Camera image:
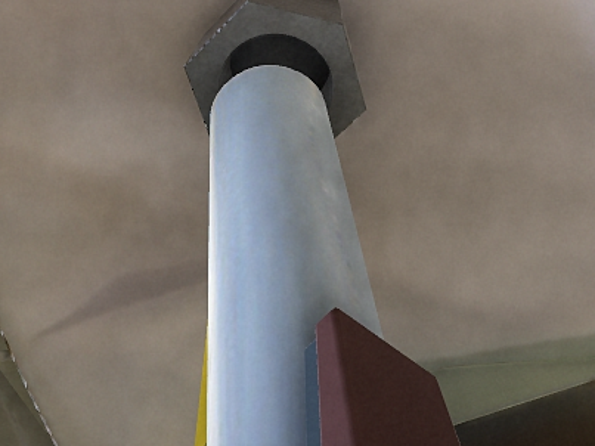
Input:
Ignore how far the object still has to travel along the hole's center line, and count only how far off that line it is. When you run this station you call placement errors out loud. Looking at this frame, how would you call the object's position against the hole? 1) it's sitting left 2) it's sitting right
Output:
1
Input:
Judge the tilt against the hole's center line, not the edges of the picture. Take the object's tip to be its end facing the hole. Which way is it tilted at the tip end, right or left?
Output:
left
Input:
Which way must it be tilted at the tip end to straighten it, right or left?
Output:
right
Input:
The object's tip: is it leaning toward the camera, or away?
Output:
toward
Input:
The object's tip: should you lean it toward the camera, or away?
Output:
away
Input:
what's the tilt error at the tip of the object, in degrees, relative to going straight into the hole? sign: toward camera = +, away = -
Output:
+5°
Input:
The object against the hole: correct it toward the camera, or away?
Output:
toward the camera
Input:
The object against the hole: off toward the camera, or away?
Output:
away
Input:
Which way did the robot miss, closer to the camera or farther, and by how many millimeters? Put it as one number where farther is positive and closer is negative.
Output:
+6.0 mm
